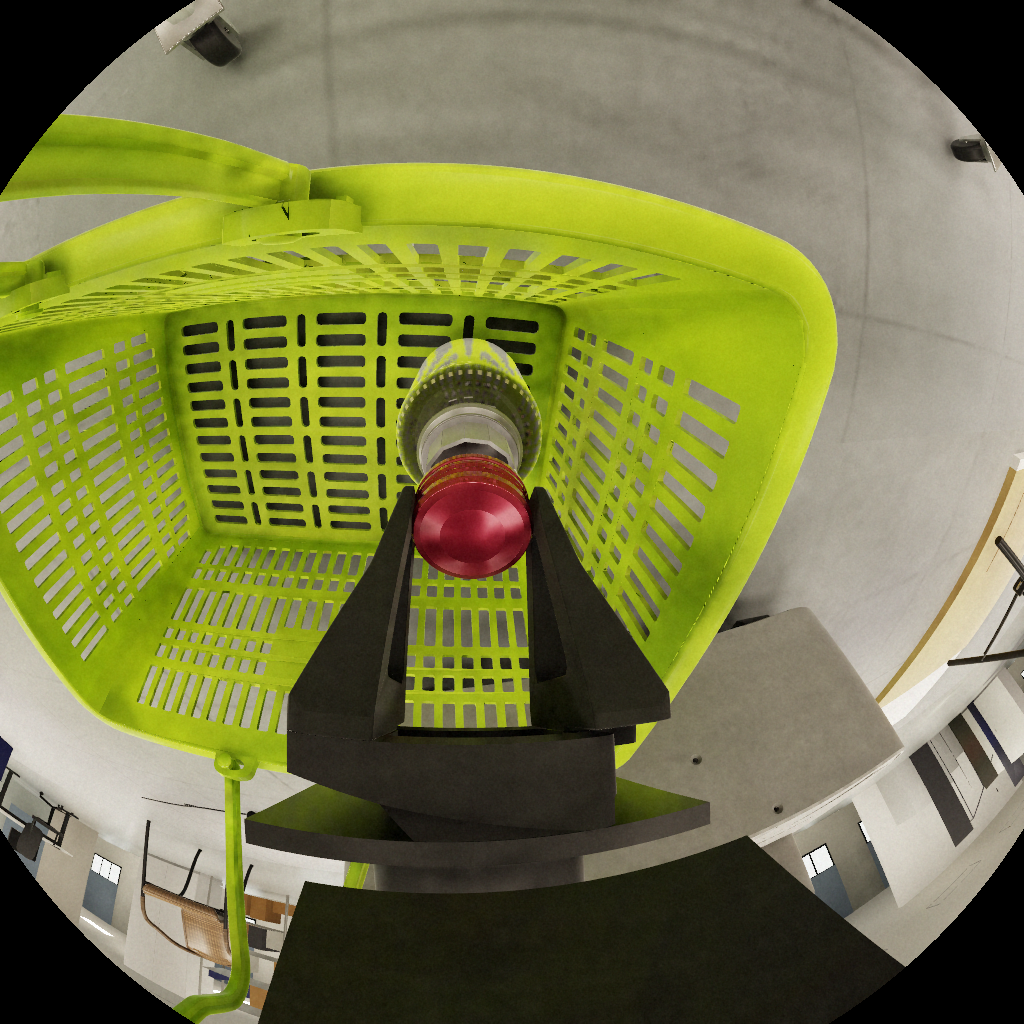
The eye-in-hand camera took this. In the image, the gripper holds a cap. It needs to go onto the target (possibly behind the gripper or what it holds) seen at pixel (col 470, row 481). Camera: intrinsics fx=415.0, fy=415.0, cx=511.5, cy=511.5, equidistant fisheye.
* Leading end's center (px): [471, 503]
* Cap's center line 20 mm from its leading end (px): [472, 537]
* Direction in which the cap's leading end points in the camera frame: [-0.11, -0.54, 0.84]
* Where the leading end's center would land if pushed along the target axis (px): [470, 492]

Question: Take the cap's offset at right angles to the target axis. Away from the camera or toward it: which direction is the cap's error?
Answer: Away from the camera.
